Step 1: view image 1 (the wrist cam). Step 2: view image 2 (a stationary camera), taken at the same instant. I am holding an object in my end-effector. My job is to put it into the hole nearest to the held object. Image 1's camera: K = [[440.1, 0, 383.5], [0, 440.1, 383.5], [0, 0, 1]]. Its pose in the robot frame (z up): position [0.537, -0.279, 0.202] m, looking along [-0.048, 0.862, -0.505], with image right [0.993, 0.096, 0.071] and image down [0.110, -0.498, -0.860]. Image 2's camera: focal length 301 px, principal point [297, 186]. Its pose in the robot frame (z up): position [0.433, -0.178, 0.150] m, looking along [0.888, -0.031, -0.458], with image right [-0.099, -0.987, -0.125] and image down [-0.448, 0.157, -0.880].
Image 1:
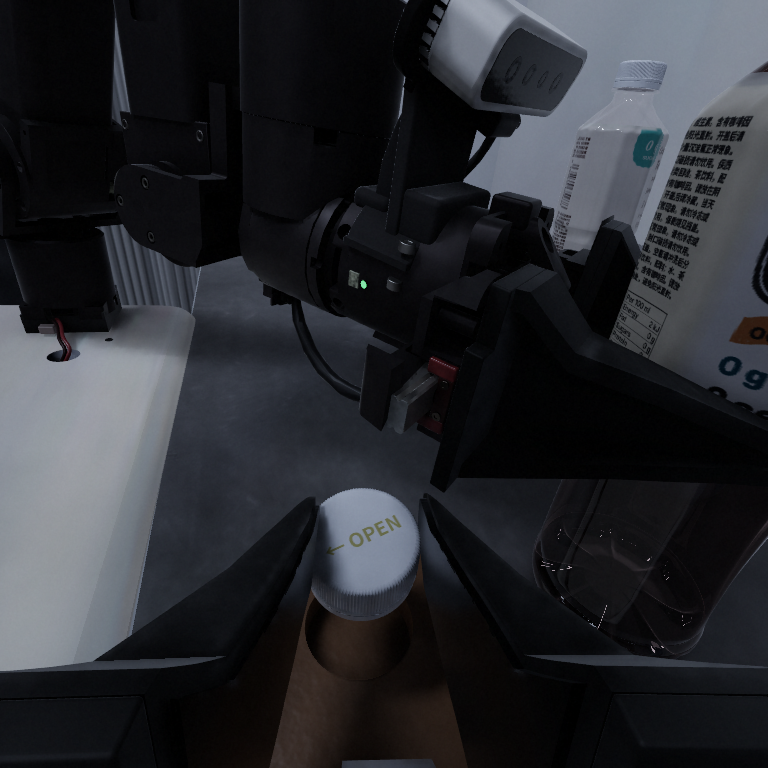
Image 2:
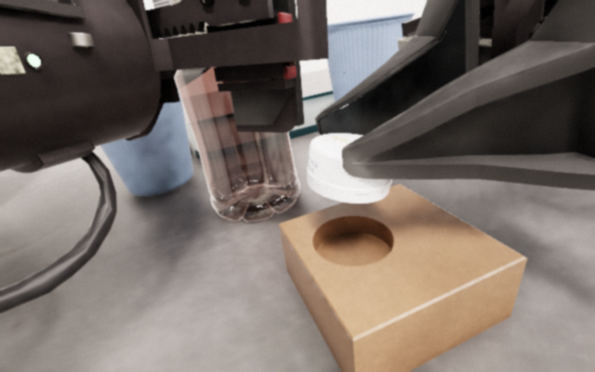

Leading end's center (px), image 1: [361, 563]
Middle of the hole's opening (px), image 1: [359, 621]
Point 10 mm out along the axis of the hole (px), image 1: [360, 601]
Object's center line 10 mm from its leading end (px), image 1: [362, 545]
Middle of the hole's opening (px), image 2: [352, 238]
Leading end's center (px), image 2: [347, 183]
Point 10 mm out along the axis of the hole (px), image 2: [351, 217]
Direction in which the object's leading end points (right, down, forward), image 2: [-0.07, 0.90, 0.44]
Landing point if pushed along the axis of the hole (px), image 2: [350, 239]
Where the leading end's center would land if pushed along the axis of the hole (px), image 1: [357, 618]
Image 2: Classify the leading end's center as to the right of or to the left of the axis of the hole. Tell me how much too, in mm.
0.8 mm left
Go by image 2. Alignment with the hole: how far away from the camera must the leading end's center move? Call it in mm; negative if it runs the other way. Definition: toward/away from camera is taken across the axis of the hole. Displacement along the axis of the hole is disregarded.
0.8
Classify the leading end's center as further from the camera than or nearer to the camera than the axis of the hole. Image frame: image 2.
Nearer
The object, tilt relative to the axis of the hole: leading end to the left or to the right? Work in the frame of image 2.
Left
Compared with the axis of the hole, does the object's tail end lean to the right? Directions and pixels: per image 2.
Yes
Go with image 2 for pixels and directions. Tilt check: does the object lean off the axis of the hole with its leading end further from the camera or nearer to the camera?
Nearer
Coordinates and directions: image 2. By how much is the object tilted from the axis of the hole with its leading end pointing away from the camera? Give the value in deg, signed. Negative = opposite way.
-3
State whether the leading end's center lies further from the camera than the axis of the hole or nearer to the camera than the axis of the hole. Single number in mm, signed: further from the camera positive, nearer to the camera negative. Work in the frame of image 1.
1.0
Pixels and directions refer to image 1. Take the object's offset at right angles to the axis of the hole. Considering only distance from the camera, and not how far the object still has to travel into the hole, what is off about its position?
It is too far from the camera
